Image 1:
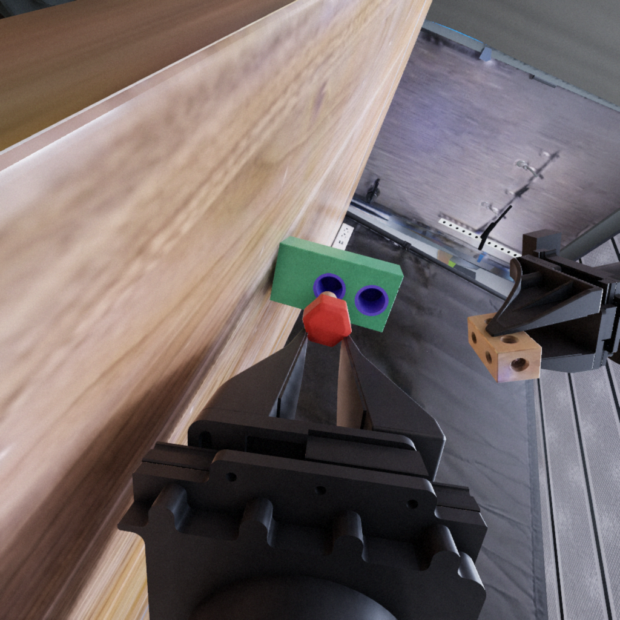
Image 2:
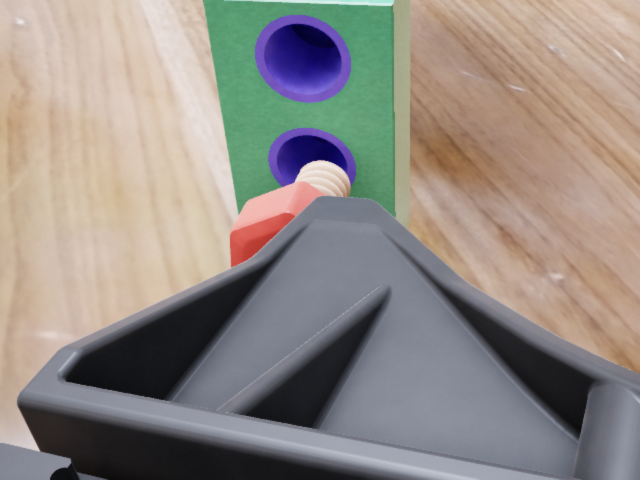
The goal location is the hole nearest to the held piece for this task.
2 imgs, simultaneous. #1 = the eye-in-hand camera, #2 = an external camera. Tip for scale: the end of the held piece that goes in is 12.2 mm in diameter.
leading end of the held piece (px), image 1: (327, 299)
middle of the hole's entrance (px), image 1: (329, 289)
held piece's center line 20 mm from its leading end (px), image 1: (327, 314)
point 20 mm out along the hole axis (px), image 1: (324, 300)
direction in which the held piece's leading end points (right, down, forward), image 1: [0.06, -0.42, 0.90]
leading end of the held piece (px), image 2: (324, 182)
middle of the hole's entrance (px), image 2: (311, 165)
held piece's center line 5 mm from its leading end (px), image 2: (319, 193)
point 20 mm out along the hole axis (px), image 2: (291, 220)
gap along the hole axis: 7 mm
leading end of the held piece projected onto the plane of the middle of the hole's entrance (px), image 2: (330, 163)
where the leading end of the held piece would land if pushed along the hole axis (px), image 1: (328, 295)
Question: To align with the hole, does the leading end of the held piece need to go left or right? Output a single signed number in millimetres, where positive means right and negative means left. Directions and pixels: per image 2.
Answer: -4
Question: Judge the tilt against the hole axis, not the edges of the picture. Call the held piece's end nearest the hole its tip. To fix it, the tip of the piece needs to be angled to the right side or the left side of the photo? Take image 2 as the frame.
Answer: It needs to be angled to the left side.
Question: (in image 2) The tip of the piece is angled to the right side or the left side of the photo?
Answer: It is angled to the right side.
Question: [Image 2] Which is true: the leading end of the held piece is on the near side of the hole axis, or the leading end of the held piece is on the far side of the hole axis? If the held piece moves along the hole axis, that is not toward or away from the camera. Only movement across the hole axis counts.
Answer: near side
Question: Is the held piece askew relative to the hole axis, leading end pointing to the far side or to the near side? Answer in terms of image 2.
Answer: far side
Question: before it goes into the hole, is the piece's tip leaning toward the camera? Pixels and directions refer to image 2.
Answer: no
